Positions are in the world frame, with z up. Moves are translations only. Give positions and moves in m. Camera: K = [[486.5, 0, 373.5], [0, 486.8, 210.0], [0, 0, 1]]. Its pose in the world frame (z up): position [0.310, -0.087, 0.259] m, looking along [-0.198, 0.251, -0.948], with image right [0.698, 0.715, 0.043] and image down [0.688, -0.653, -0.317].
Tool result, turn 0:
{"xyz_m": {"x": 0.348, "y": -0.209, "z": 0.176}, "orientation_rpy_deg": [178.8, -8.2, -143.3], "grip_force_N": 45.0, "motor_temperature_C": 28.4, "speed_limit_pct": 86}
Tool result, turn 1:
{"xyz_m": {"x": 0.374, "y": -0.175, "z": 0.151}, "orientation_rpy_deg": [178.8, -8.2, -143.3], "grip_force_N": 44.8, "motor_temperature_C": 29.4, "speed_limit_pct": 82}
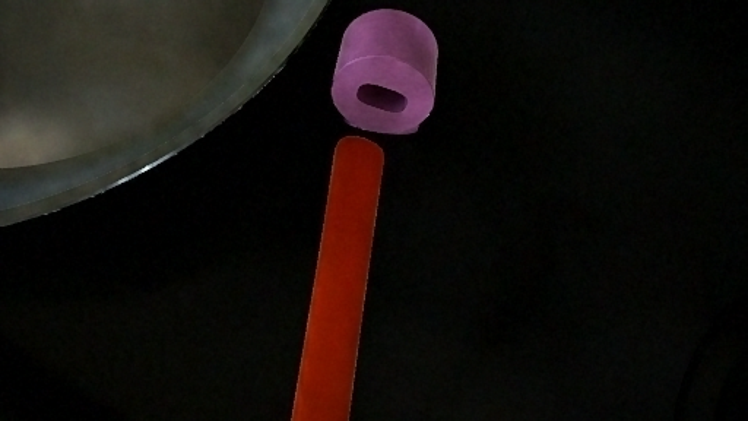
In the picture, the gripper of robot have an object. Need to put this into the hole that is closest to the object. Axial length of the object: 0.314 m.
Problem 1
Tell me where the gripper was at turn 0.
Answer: {"x": 0.348, "y": -0.209, "z": 0.176}
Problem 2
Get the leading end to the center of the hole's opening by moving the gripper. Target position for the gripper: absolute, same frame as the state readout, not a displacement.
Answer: {"x": 0.368, "y": -0.160, "z": 0.154}
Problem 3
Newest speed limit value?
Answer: 82%
